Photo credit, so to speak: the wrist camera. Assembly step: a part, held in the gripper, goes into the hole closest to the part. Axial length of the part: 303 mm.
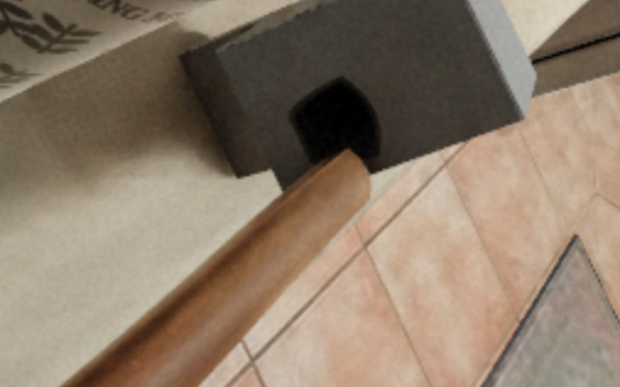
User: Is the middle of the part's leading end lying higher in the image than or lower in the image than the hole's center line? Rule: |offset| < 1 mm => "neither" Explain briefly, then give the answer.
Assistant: Leading end at (345, 176), hole at (336, 125)
Gap along the axis ≈ 2.9 mm
Pushed straight in, it lands at (348, 171)
Its miss has a component of 45.0 px down in the image
Scale that way ≈ 4.06 px/mm
Offset = 45.0 / 4.06 = 11.1 mm
=> lower

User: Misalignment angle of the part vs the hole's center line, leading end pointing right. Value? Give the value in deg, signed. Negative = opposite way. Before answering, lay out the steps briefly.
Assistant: Leading end at (345, 176)
50 mm back along its center line: (227, 285)
If it were straight, that would be at (273, 280)
The difference has a component of 48.1 px left
At about 5.15 px/mm, that's 48.1 / 5.15 = 9.3 mm
Its tail end leans asin(9.3 / 50) = 11° that way, so its leading end points right
=> 11

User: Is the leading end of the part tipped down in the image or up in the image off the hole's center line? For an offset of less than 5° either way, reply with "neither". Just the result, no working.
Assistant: neither

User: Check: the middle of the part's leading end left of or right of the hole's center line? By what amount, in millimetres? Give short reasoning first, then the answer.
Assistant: Leading end at (345, 176), hole at (336, 125)
Gap along the axis ≈ 2.9 mm
Pushed straight in, it lands at (348, 171)
Its miss has a component of 13.1 px right
Scale that way ≈ 4.15 px/mm
Offset = 13.1 / 4.15 = 3.2 mm
=> right, 3.2 mm

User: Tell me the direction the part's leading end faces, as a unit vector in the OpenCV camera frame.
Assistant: [0.49, -0.21, 0.84]

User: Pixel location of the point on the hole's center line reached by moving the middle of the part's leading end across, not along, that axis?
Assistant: (332, 129)
